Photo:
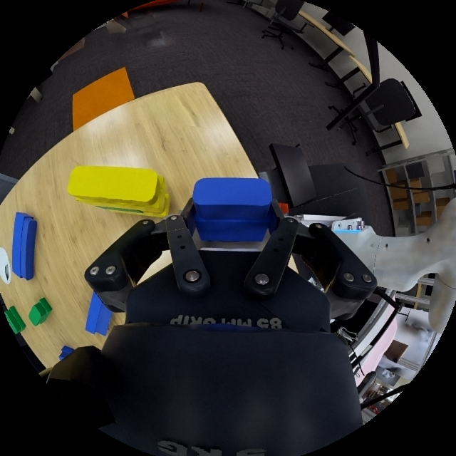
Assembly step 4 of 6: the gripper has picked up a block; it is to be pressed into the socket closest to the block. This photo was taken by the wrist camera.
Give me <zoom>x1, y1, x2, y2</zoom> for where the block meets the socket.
<zoom>180, 160, 300, 280</zoom>
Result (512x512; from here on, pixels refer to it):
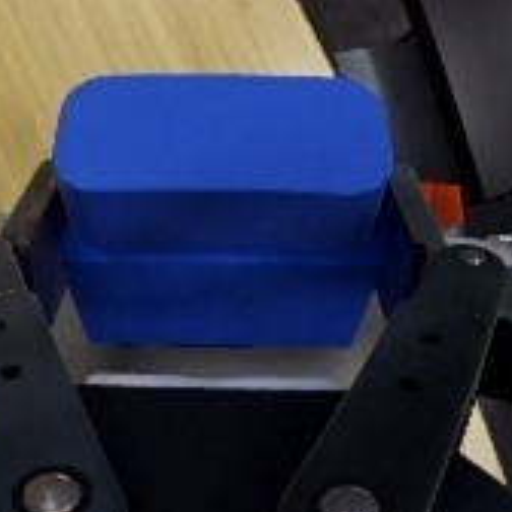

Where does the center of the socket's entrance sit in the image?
(220, 288)

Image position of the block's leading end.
(221, 287)

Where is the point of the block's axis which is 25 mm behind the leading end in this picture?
(221, 231)

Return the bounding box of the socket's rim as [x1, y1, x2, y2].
[85, 233, 353, 348]

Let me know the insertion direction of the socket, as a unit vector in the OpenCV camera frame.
[0.00, 0.53, 0.85]

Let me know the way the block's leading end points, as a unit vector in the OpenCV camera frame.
[0.02, 0.48, 0.88]

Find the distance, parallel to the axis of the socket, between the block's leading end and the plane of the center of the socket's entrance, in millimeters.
6 mm

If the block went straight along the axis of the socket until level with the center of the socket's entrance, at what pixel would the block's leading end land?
(220, 300)

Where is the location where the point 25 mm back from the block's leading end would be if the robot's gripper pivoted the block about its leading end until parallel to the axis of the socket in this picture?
(222, 225)

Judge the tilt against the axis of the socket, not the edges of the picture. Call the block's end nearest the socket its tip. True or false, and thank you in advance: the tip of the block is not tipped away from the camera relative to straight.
False

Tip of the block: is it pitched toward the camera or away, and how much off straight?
Away, 3°

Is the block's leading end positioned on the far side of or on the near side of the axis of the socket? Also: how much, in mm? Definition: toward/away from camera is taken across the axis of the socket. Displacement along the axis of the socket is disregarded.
4 mm to the near side

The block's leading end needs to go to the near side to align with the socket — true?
no
